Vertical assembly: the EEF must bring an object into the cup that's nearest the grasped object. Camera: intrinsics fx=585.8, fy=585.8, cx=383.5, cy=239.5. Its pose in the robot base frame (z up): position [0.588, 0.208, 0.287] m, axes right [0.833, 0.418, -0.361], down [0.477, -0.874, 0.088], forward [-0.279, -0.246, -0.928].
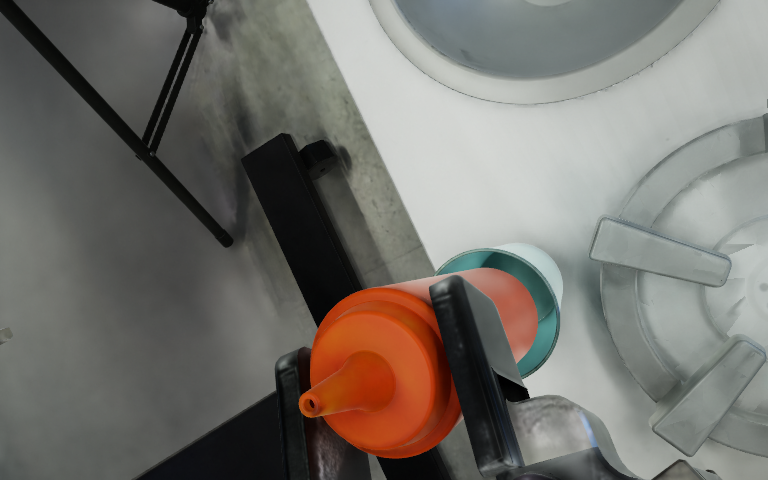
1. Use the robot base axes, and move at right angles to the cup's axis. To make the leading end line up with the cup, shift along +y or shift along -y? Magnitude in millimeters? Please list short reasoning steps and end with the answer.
Move right ≈ -0.2 mm, along [0.89, 0.45, 0.00]
Move down in the image ≈ 0.3 mm, along [0.45, -0.89, 0.00]
y: -0.2 × 0.45 + 0.3 × -0.89 = -0.4 mm
So: 0.4 mm -y
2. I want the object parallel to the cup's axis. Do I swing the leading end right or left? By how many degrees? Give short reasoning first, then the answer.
Leading end at [486, 318]
50 mm back along its center line: [438, 343]
If it were straight, that would be at [448, 359]
The difference has a component of 10.6 px left
At about 3.79 px/mm, that's 10.6 / 3.79 = 2.8 mm
Its rear end leans asin(2.8 / 50) = 3° that way, so its leading end points right
So: 3 degrees left
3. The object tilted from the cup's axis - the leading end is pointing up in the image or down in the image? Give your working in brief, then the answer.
Leading end at [486, 318]
50 mm back along its center line: [438, 343]
If it were straight, that would be at [448, 359]
The difference has a component of 14.2 px up in the image
At about 3.8 px/mm, that's 14.2 / 3.8 = 3.7 mm
Its rear end leans asin(3.7 / 50) = 4° that way, so its leading end points down in the image
So: Down
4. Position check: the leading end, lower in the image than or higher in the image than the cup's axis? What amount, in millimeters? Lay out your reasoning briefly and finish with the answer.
Leading end at [486, 318], cup at [488, 317]
Gap along the axis ≈ 3.1 mm
Pushed straight in, it lands at [488, 316]
Its miss has a component of 1.0 px up in the image
Scale that way ≈ 2.89 px/mm
Offset = 1.0 / 2.89 = 0.3 mm
So: 0.3 mm higher
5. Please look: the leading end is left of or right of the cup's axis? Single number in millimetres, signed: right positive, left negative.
0.2
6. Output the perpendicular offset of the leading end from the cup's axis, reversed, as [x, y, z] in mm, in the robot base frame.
[0.0, -0.4, 0.0]
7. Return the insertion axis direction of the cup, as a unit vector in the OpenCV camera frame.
[0.36, -0.09, 0.93]
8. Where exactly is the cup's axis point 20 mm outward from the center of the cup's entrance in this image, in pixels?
[475, 330]
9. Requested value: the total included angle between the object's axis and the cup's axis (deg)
5
